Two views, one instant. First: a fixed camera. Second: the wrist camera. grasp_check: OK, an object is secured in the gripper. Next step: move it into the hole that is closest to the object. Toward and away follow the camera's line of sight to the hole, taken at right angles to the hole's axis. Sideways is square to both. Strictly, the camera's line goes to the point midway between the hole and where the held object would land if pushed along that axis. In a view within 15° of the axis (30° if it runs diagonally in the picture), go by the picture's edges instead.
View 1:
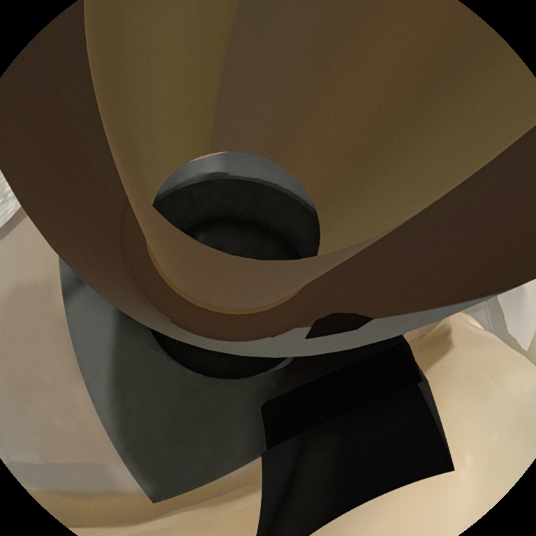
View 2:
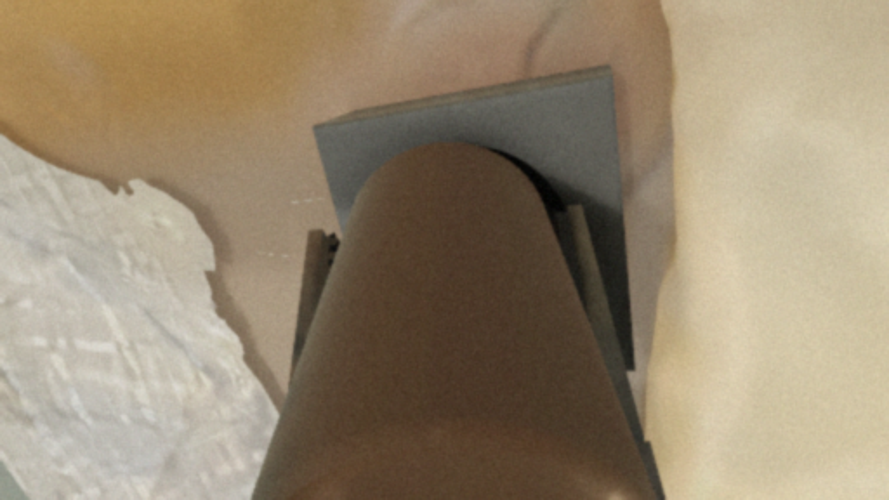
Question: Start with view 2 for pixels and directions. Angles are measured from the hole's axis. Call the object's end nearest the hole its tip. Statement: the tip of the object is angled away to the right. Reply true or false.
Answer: false
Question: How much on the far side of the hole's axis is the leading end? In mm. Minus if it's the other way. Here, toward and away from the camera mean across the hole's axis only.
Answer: -0.3
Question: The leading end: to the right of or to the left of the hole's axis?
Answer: Left
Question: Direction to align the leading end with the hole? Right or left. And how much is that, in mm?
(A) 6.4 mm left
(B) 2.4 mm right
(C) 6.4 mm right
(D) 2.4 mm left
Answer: C
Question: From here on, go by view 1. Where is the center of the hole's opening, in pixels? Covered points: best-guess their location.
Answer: x=230, y=255
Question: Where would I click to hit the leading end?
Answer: x=238, y=218
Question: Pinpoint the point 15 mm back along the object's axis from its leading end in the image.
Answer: x=250, y=182
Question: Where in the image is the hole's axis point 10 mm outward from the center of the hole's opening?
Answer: x=232, y=230
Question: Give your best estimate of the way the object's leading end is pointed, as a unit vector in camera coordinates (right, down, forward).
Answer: [-0.26, 0.24, 0.94]
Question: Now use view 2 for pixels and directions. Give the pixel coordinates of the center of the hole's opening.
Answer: x=471, y=243
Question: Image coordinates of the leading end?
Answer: x=448, y=239
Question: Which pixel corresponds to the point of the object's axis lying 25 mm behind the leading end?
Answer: x=448, y=279
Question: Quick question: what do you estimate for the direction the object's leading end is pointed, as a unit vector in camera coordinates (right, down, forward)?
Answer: [0.00, -0.40, 0.92]
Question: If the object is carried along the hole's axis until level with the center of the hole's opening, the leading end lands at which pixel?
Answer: x=453, y=231
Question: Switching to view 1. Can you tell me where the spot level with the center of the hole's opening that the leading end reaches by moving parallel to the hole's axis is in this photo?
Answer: x=236, y=235
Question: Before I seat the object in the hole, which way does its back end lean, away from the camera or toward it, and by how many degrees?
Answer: Toward the camera, by 14 degrees.
